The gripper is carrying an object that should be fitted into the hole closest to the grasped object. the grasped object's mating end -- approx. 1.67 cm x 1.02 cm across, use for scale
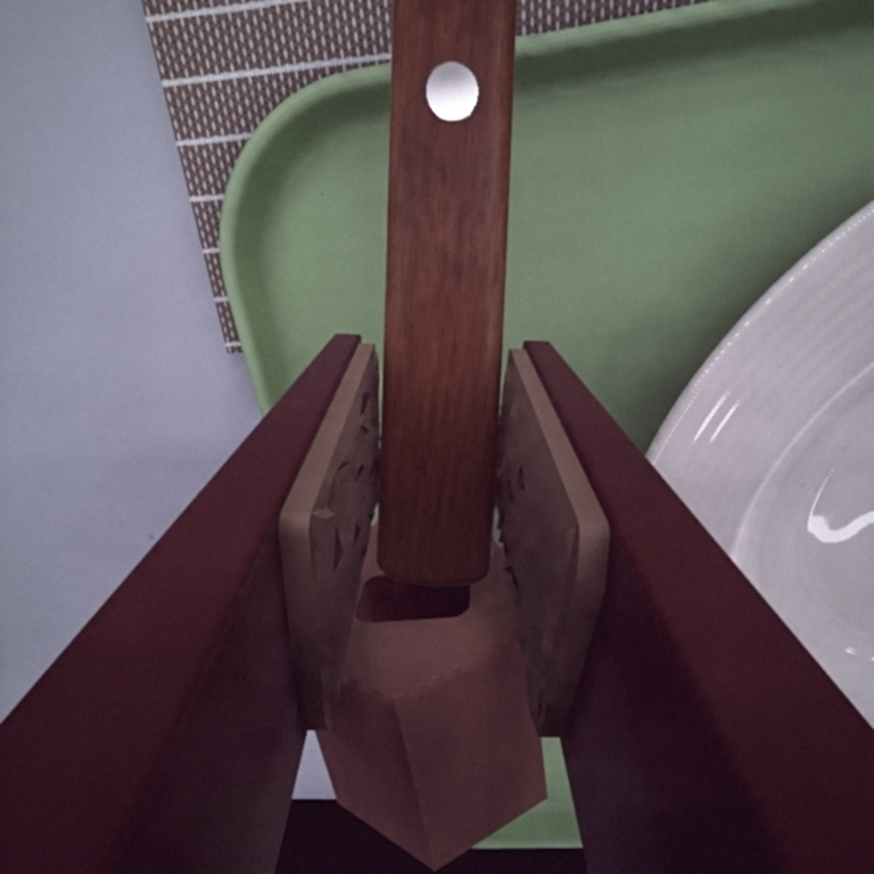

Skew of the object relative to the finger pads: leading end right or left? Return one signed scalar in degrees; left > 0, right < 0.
0
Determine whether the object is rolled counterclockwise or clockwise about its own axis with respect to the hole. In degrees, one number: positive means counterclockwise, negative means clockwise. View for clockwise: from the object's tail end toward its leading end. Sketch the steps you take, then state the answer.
Across its leading end, its midline runs from (387, 573) to (480, 577)
Matched to the hole, that would run from (388, 572) to (481, 579)
So it's rolled about 4° counterclockwise
So: 4
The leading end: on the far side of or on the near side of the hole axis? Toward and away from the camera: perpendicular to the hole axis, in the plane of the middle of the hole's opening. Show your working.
Leading end at (434, 575), hole at (414, 594)
Gap along the axis ≈ 6.2 mm
Pushed straight in, it lands at (440, 608)
Its miss has a component of 18.9 px to the near side
Scale that way ≈ 4.06 px/mm
Offset = 18.9 / 4.06 = 4.7 mm
So: Near side
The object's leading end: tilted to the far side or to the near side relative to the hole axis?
Near side
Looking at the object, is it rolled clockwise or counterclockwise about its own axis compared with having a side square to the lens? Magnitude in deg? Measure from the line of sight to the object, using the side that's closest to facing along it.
0°
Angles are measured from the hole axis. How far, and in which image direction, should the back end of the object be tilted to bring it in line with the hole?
11° to the left
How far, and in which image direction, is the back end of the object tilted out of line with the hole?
11° to the right
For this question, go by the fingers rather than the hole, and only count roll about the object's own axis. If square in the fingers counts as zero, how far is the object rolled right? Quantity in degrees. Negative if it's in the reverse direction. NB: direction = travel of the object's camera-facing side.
-1
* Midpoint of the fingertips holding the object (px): (438, 420)
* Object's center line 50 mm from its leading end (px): (447, 220)
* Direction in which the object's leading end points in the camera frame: [-0.03, 0.97, 0.25]
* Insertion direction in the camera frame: [0.15, 0.92, 0.36]
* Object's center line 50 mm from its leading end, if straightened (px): (370, 220)
